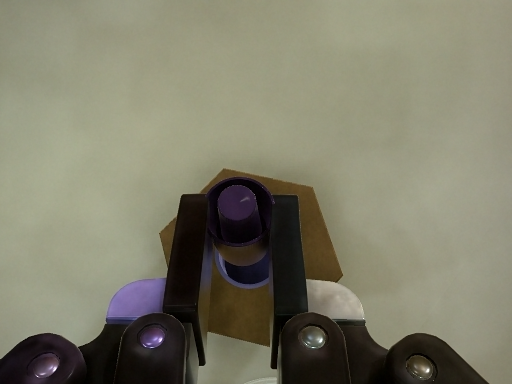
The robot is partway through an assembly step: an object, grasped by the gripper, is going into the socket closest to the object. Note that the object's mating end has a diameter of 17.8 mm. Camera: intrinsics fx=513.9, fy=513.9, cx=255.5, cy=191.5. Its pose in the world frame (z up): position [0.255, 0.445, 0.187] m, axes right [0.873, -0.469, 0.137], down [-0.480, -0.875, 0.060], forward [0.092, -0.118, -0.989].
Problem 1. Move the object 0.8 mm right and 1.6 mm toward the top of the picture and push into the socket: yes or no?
No. That move goes the wrong way. Tilt the object's tail end 8 deg toward the bottom of the picture, pivoting on its leading end. Move the object 0.8 mm right and 1.6 mm toward the bottom of the picture. Then push it straight in.
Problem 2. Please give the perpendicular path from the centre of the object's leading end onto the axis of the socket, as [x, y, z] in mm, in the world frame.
[-0.1, -1.6, 0.7]
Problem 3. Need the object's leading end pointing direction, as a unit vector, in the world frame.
[-0.08, -0.47, -0.88]
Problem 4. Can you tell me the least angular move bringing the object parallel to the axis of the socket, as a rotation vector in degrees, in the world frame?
[6, -4, 2]
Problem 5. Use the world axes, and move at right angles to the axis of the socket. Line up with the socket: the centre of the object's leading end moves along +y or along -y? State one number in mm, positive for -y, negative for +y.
1.6
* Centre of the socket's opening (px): (249, 253)
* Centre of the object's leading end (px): (243, 239)
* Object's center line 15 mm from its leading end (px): (240, 221)
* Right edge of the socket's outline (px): (279, 253)
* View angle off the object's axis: 19 deg
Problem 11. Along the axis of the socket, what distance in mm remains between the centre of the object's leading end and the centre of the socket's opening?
Hard to tell from nearly end-on: roughly 6 to 23 mm. A side view would settle it.
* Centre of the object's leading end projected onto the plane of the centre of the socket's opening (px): (246, 248)
